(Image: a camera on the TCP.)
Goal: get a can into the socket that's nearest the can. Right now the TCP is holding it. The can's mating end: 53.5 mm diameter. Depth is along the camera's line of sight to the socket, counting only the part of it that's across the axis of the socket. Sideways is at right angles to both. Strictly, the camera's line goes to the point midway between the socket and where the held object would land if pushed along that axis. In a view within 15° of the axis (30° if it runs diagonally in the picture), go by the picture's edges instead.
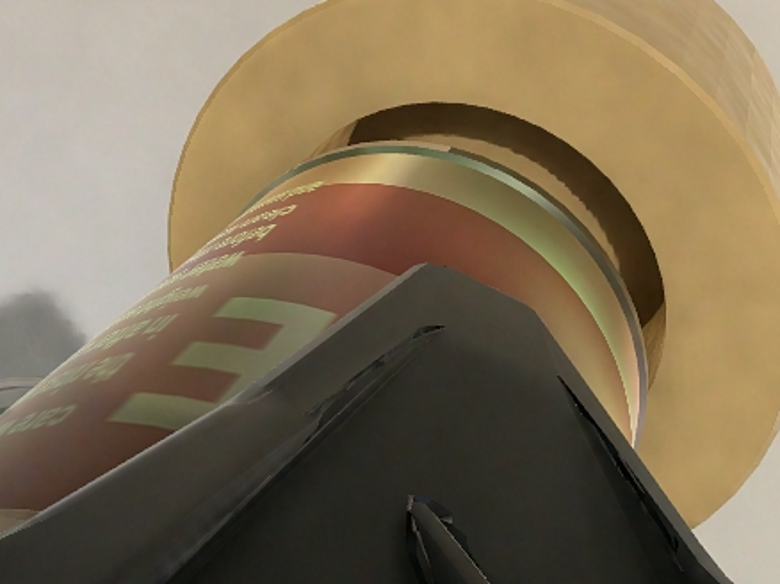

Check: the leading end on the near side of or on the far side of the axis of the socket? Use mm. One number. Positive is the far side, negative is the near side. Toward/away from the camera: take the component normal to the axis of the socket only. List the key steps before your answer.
Leading end at [414, 357], socket at [454, 298]
Gap along the axis ≈ 21.5 mm
Pushed straight in, it lands at [459, 282]
Its miss has a component of 16.5 px to the near side
Scale that way ≈ 6.47 px/mm
Offset = 16.5 / 6.47 = 2.6 mm
Answer: -2.6
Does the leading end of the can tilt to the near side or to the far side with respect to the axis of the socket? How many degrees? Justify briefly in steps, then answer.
Leading end at [414, 357]
10 mm back along its center line: [392, 396]
If it were straight, that would be at [388, 400]
The difference has a component of 5.1 px to the near side
At about 7.5 px/mm, that's 5.1 / 7.5 = 0.7 mm
Its tail end leans asin(0.7 / 10) = 4° that way, so its leading end points to the far side
Answer: 4° to the far side
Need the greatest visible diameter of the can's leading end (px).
461
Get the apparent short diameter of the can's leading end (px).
399
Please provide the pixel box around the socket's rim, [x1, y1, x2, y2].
[266, 101, 666, 479]
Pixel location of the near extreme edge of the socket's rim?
[552, 133]
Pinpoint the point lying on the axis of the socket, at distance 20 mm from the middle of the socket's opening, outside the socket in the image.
[412, 369]
